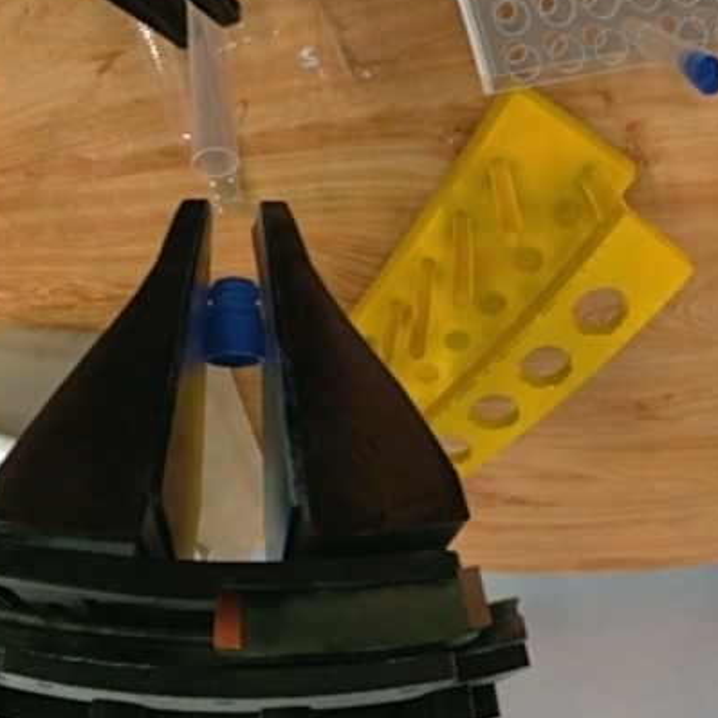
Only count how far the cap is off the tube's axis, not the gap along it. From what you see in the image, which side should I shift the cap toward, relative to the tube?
The left

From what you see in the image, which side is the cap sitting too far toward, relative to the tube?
The right

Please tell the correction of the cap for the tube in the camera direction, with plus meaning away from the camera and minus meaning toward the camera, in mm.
+4.3 mm

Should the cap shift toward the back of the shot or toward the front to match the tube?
Toward the back

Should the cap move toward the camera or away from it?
away

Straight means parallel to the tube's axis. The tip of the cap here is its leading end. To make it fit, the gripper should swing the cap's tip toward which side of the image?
Left
